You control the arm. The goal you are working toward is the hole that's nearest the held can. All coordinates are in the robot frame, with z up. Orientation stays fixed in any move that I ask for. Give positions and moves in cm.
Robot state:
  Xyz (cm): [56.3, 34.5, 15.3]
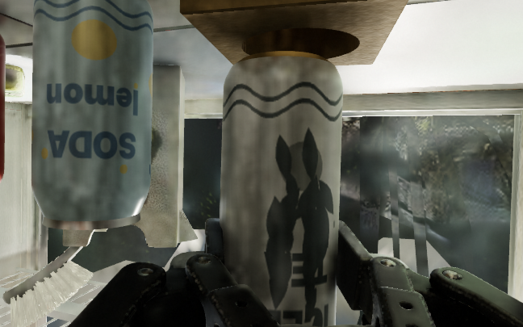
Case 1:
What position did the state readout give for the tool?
[56.3, 34.5, 15.3]
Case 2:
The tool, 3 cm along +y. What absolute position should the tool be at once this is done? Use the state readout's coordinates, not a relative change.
[56.3, 37.5, 15.3]
